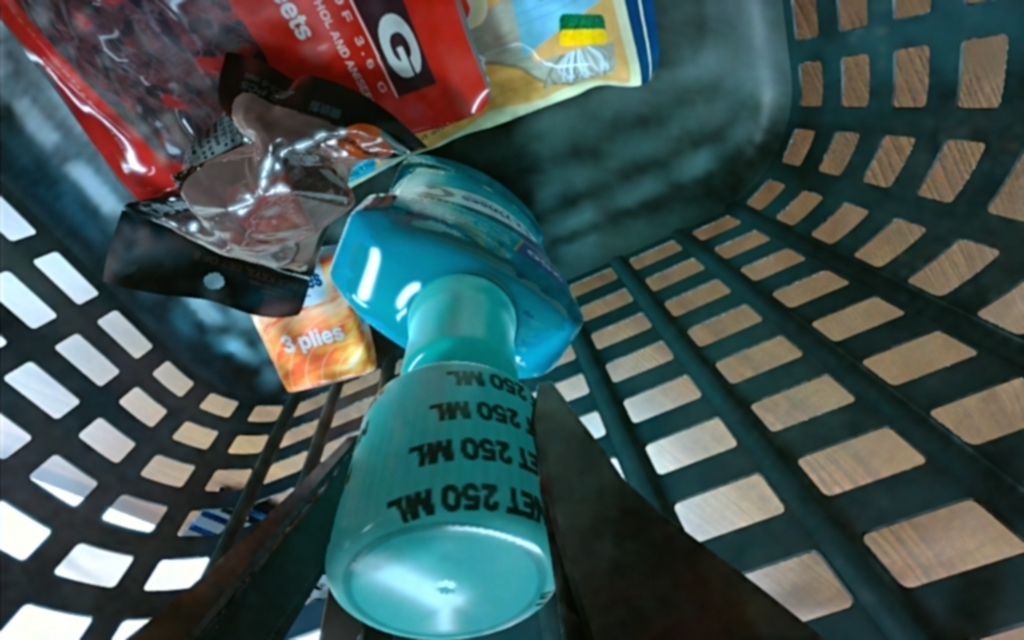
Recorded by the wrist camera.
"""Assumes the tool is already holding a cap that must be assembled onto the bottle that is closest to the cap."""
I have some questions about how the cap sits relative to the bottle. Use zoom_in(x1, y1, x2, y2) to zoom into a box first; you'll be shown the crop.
zoom_in(280, 250, 650, 620)
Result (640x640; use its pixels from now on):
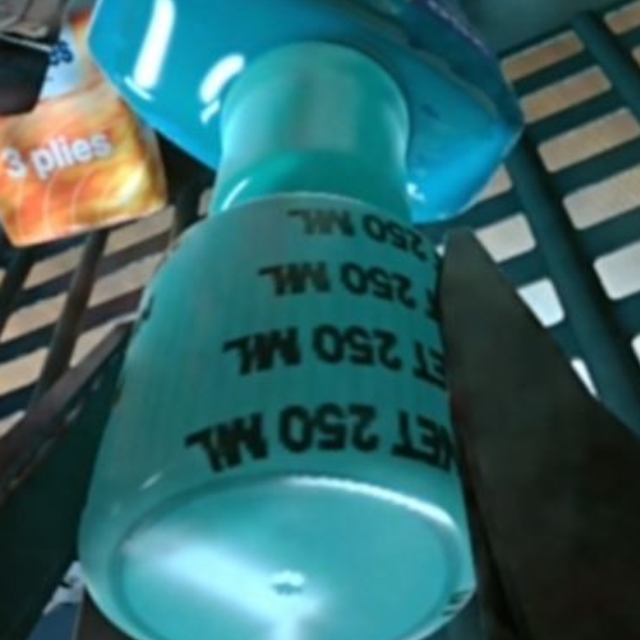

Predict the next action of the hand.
Tilt the cap's back end 2° to the near side, pivoting on its leading end. Shift the cap 3 mm to the near side. Then push it straight on.
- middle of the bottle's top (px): (310, 246)
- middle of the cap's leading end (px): (305, 312)
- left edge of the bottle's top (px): (204, 243)
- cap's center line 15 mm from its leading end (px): (298, 430)
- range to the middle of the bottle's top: 8.8 cm
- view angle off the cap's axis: 44°
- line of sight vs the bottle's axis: 37°
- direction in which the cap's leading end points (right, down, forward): [-0.06, -0.49, 0.87]
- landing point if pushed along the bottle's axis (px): (308, 264)
